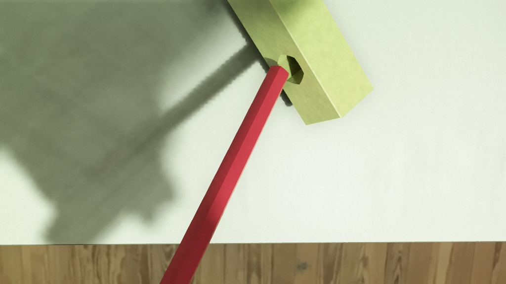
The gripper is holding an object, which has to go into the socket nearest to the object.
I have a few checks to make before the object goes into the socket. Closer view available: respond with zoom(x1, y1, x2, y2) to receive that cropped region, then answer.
zoom(200, 10, 330, 140)
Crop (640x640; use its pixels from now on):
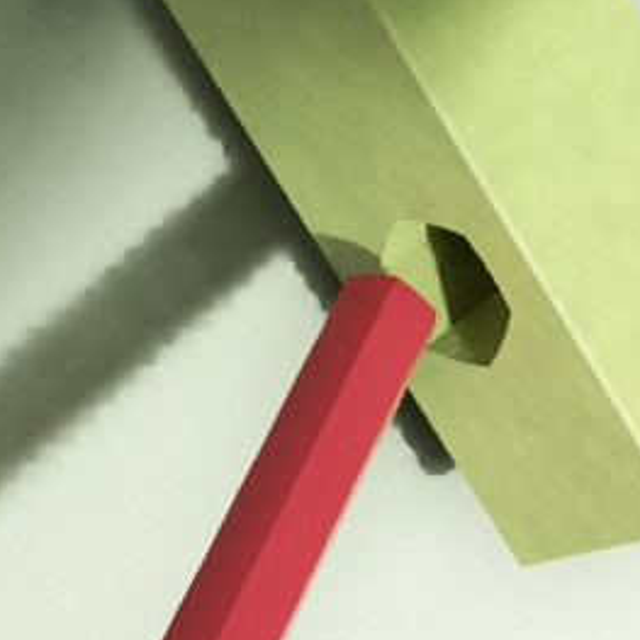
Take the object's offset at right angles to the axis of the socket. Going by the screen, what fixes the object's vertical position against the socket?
Bring it lower
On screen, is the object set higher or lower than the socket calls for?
higher
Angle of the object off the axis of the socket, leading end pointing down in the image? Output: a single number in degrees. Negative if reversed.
-21
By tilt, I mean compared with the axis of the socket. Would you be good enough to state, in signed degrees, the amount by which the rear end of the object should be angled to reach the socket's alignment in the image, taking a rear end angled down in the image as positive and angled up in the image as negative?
-21°
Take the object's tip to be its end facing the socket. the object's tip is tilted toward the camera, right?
no
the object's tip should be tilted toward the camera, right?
yes
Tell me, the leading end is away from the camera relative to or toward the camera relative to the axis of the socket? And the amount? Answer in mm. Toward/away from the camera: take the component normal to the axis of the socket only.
away, 2.9 mm
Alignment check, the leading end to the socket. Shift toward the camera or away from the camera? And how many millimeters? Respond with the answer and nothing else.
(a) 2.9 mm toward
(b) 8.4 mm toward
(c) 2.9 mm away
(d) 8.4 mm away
a
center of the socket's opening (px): [443, 293]
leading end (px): [387, 310]
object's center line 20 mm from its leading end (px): [293, 502]
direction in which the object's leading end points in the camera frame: [0.38, -0.79, 0.49]
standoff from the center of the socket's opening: 3.1 mm
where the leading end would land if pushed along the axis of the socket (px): [414, 291]
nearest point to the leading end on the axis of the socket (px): [416, 313]
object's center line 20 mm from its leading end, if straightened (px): [207, 445]
